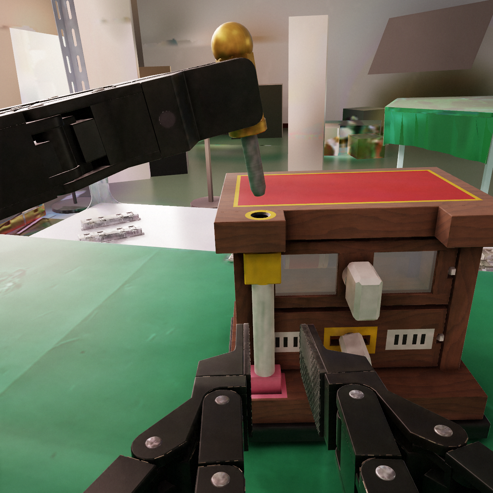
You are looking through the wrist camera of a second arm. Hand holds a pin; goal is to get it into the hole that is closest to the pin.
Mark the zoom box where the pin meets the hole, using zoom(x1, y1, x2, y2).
zoom(180, 130, 340, 290)
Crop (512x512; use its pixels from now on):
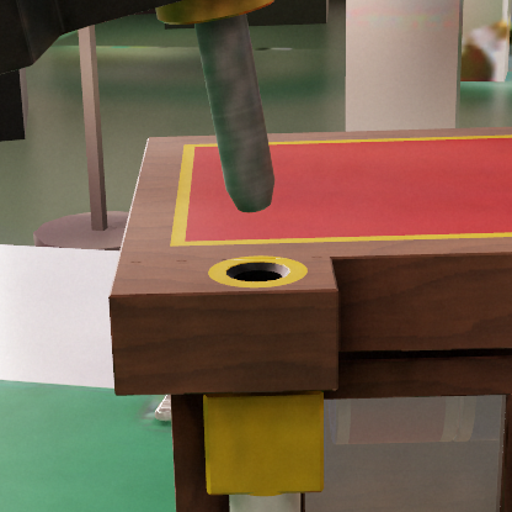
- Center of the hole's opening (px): (257, 271)
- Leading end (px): (254, 207)
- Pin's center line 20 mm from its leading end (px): (224, 43)
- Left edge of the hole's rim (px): (229, 272)
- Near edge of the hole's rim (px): (257, 280)
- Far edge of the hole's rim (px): (257, 262)
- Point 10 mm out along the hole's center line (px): (256, 197)
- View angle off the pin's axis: 71 degrees
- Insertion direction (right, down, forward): [0.03, 0.92, 0.39]
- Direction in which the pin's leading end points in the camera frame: [0.18, 0.89, 0.43]
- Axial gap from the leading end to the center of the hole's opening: 12 mm
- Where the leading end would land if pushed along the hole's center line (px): (256, 298)
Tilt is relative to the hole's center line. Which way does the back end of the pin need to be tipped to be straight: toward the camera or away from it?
The back end needs to be tipped away from the camera.
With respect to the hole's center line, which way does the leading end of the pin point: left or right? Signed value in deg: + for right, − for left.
9
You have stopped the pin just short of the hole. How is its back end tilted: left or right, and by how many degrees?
Left, 9°
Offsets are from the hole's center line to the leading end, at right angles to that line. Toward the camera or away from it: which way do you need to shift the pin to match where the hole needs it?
Away
